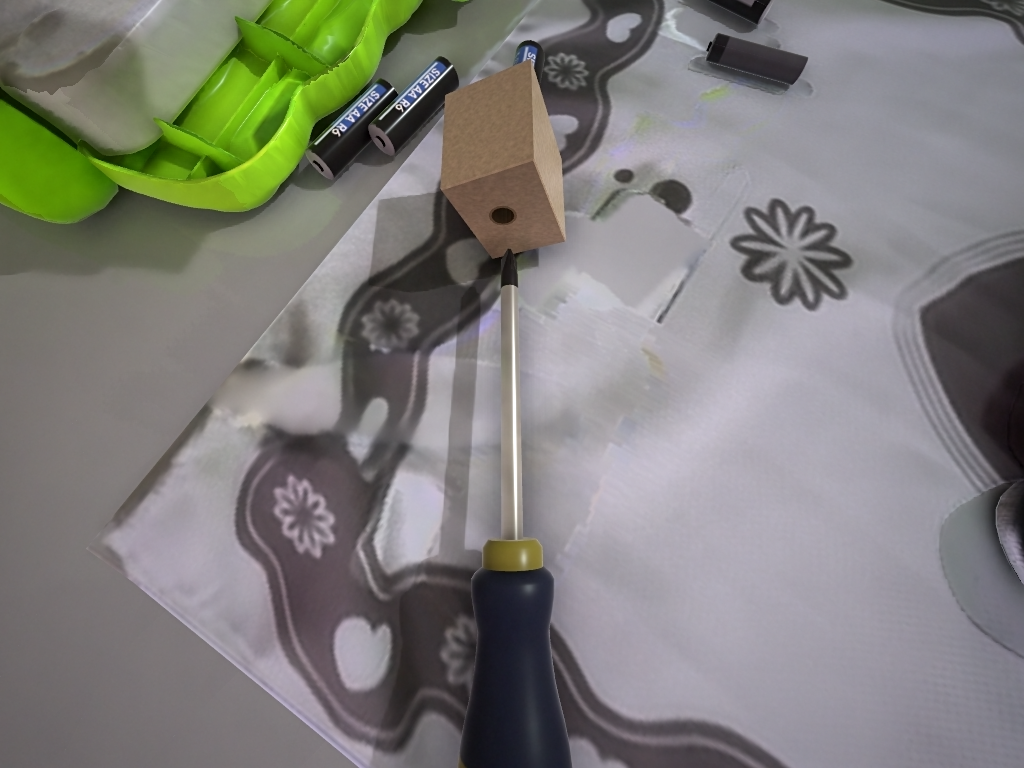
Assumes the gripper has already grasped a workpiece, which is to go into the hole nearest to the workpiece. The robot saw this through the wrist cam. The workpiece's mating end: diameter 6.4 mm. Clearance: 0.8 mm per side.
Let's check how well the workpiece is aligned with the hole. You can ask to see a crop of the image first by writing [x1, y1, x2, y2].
[440, 170, 590, 320]
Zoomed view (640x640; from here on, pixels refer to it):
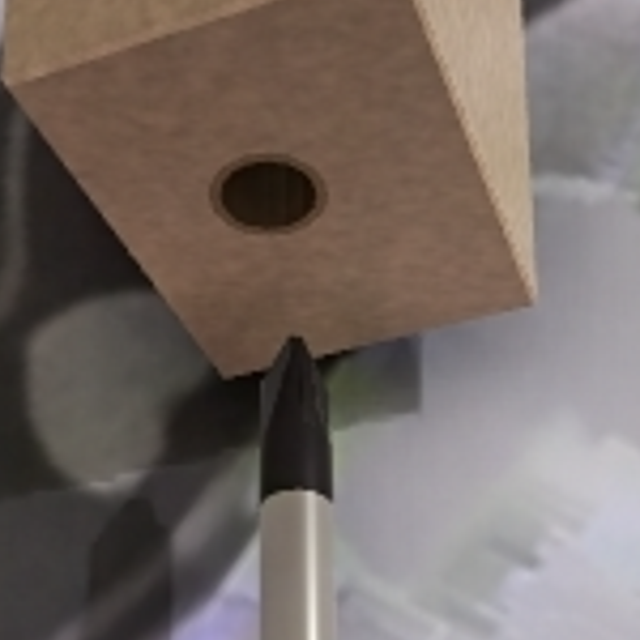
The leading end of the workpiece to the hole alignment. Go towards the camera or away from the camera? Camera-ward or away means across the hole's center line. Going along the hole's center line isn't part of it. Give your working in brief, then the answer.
Leading end at (294, 340), hole at (268, 196)
Gap along the axis ≈ 7.4 mm
Pushed straight in, it lands at (294, 266)
Its miss has a component of 70.5 px away from the camera
Scale that way ≈ 7.95 px/mm
Offset = 70.5 / 7.95 = 8.9 mm
Answer: Towards
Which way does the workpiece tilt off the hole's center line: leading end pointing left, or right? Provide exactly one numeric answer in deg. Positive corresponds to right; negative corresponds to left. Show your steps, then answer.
Leading end at (294, 340)
20 mm back along its center line: (296, 542)
If it were straight, that would be at (295, 549)
The difference has a component of 0.8 px right
At about 12.03 px/mm, that's 0.8 / 12.03 = 0.1 mm
Its rear end leans asin(0.1 / 20) = 0° that way
Answer: 0
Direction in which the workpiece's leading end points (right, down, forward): [-0.01, -0.95, 0.31]
